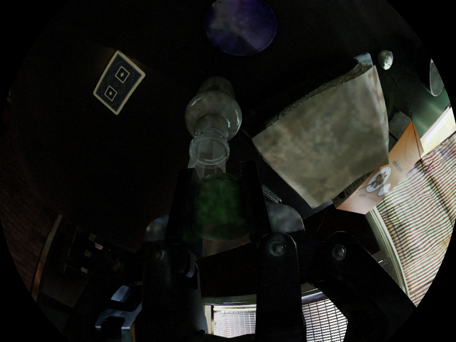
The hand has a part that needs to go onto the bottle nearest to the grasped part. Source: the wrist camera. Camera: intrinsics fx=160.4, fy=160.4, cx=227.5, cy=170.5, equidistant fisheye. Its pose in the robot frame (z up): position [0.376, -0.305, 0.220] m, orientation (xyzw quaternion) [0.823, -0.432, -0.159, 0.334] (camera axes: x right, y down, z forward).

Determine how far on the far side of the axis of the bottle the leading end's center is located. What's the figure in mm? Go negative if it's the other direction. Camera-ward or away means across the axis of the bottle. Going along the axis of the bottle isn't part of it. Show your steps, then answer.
Leading end at [221, 189], bottle at [206, 175]
Gap along the axis ≈ 6.2 mm
Pushed straight on, it lands at [221, 180]
Its miss has a component of 4.3 px away from the camera
Scale that way ≈ 1.35 px/mm
Offset = 4.3 / 1.35 = 3.2 mm
Answer: 3.2
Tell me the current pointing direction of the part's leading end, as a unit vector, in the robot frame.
[0.04, 0.05, -1.00]
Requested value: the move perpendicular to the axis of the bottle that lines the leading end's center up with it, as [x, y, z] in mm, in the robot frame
[-1.0, 8.0, 0.0]
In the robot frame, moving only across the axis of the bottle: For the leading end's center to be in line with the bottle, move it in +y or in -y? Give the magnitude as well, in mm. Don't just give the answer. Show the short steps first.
Move right ≈ -7.5 mm, along [0.50, -0.87, 0.00]
Move away from the camera ≈ -3.2 mm, along [-0.87, -0.50, 0.00]
y: -7.5 × -0.87 + -3.2 × -0.5 = 8.1 mm
Answer: 8.1 mm +y
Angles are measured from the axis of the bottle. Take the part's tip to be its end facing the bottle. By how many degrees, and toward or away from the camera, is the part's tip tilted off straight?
3 degrees, toward the camera.
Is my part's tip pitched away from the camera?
No.
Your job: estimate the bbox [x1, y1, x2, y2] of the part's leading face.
[195, 172, 246, 202]
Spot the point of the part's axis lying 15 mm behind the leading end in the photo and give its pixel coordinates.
[221, 216]
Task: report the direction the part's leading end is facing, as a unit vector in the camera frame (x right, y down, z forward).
[-0.04, -0.73, 0.68]
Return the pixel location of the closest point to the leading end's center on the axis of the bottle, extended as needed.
[206, 184]
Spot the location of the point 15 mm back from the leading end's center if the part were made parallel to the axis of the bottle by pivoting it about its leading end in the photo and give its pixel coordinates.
[221, 215]
